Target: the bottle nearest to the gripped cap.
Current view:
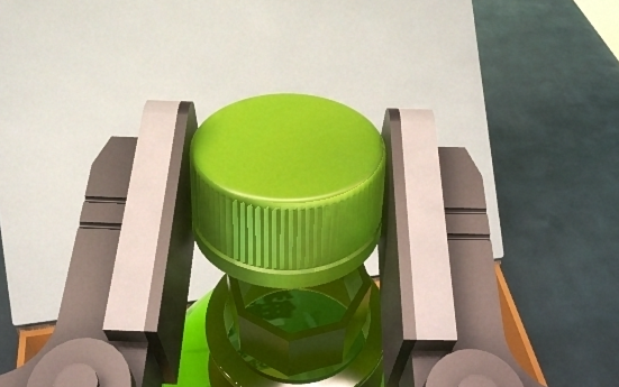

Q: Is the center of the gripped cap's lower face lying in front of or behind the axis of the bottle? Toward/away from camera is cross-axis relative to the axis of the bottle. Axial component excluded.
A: Behind

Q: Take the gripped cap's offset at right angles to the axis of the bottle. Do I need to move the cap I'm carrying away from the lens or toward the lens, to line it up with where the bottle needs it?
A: I need to move it toward the lens.

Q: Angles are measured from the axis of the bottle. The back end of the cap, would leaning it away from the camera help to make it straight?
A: No
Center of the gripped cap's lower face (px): (287, 221)
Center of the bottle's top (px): (298, 275)
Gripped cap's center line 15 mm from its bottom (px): (288, 145)
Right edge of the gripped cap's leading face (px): (380, 222)
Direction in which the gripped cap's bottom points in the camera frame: [-0.02, 0.83, 0.56]
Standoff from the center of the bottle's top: 12.2 mm
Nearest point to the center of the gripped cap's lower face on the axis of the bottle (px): (300, 233)
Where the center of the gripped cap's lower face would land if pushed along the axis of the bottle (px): (286, 264)
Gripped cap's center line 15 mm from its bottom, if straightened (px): (287, 159)
